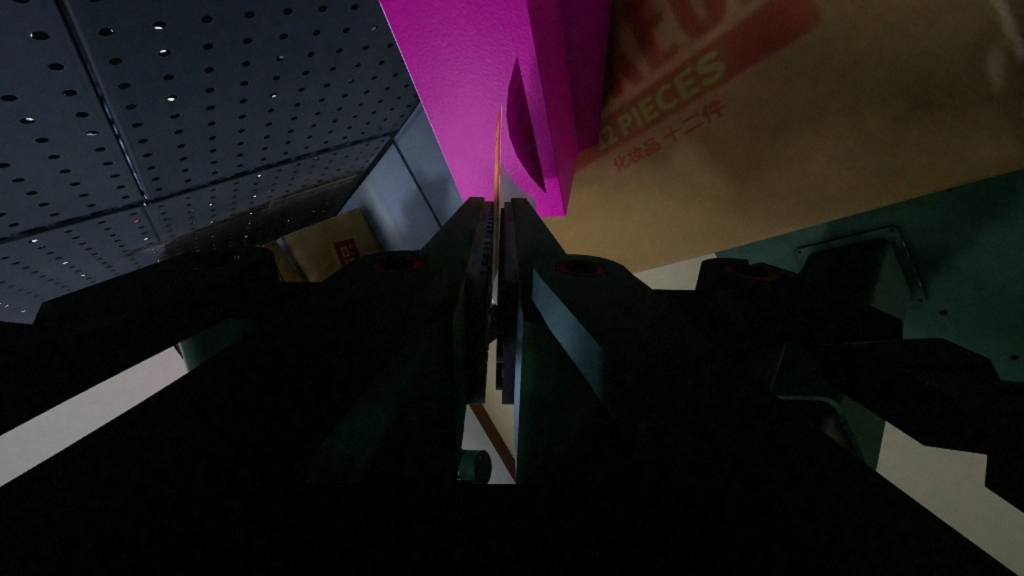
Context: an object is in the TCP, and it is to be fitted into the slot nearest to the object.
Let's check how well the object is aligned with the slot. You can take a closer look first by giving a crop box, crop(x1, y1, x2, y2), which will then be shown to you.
crop(330, 0, 640, 310)
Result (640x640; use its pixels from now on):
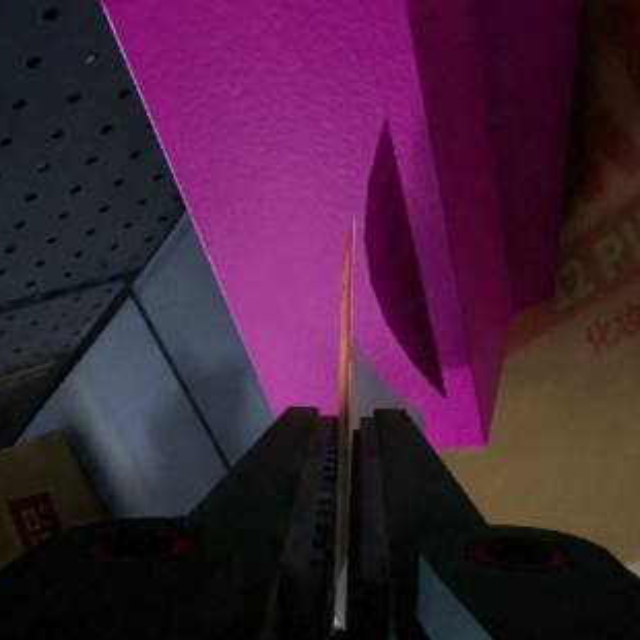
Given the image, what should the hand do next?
Tilt the object's rear end 16° left and 13° toward the camera, pivoting on its leading end. Then slide it straight in.
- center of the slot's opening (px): (395, 280)
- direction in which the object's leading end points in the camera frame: [0.01, -0.94, 0.34]
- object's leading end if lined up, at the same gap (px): (376, 334)
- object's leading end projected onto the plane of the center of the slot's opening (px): (393, 279)
